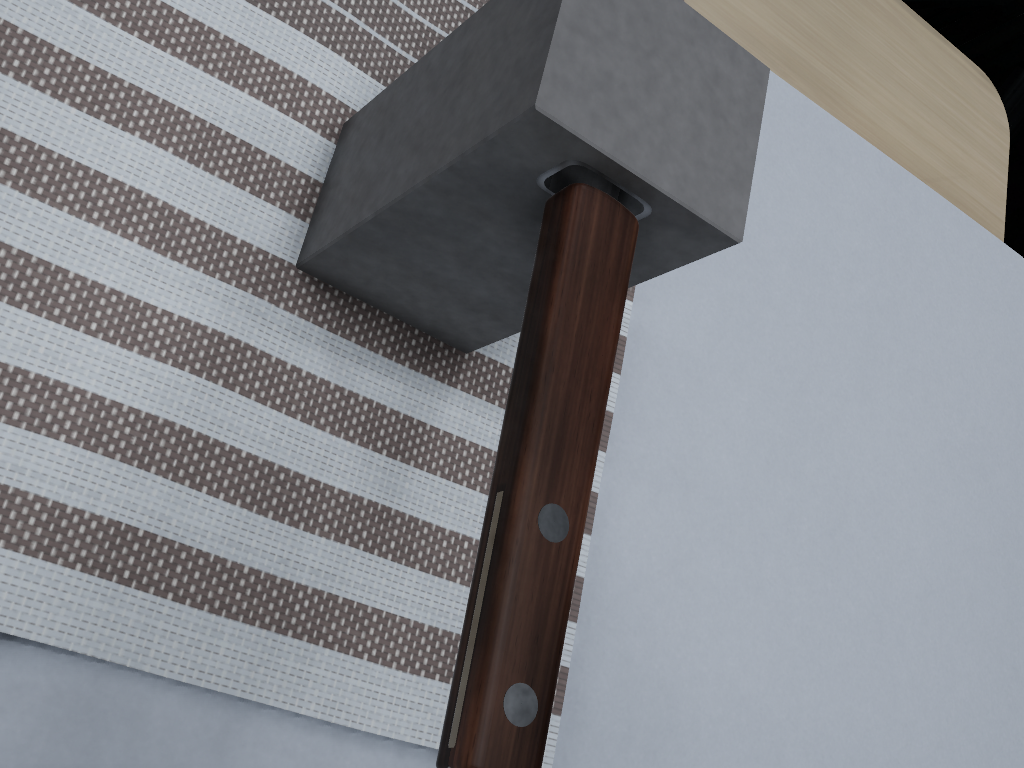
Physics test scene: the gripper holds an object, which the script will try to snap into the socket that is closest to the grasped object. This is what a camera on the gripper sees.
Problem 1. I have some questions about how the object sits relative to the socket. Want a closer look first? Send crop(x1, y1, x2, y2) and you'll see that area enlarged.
crop(430, 20, 920, 510)
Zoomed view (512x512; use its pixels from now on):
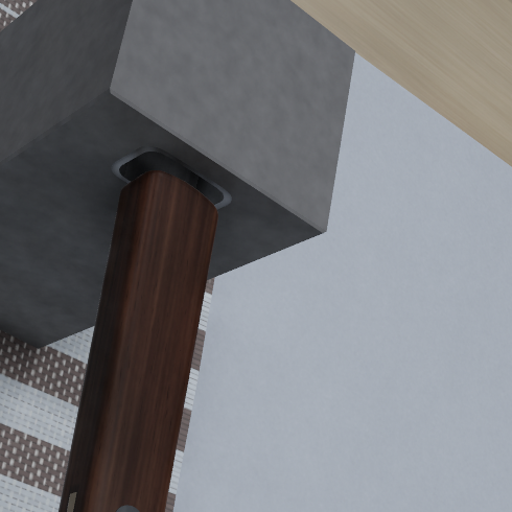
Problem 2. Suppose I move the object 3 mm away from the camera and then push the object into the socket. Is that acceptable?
Not yet. Tilt the object's back end 4° away from the camera, pivoting on its leading end. Then make that move, and slide it straight in.
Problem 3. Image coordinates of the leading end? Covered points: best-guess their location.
(171, 192)
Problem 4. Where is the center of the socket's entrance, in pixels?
(171, 183)
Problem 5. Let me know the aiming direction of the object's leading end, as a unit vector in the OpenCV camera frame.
[0.19, -0.88, 0.45]
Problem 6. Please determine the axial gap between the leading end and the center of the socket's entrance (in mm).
3 mm
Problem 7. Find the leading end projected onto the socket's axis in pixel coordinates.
(168, 199)
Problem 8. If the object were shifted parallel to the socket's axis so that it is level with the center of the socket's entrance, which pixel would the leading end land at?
(175, 176)
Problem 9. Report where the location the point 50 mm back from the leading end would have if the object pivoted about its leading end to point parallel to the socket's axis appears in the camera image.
(110, 467)
